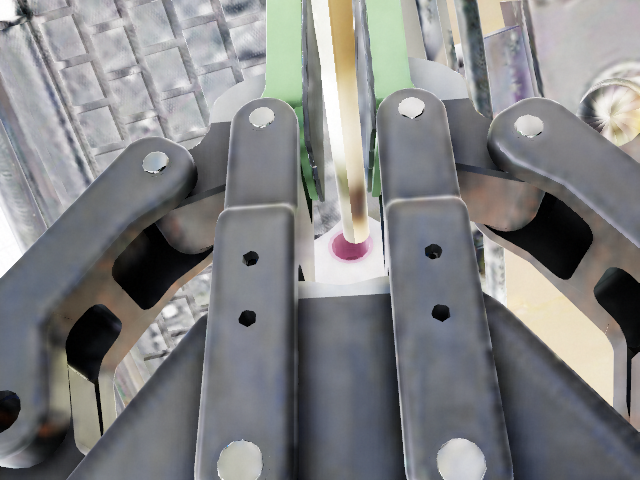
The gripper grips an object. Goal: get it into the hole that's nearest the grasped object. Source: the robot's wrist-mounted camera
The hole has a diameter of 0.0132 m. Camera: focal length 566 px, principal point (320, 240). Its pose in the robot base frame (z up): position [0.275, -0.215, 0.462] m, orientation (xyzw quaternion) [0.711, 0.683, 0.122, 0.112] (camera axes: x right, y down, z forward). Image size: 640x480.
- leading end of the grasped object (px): (356, 232)
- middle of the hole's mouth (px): (350, 245)
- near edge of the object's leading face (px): (357, 243)
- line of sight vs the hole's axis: 39°
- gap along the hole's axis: 6 mm
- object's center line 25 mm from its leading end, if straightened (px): (351, 181)
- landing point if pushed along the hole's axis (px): (357, 244)

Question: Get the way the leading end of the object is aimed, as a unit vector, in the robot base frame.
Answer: [0.82, 0.10, -0.57]

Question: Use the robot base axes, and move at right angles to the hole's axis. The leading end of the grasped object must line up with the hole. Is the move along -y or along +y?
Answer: -y

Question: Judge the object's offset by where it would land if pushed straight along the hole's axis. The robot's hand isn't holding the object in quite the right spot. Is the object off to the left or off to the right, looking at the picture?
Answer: It's off to the right.

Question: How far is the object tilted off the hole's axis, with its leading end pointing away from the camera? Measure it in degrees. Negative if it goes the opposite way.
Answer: 4
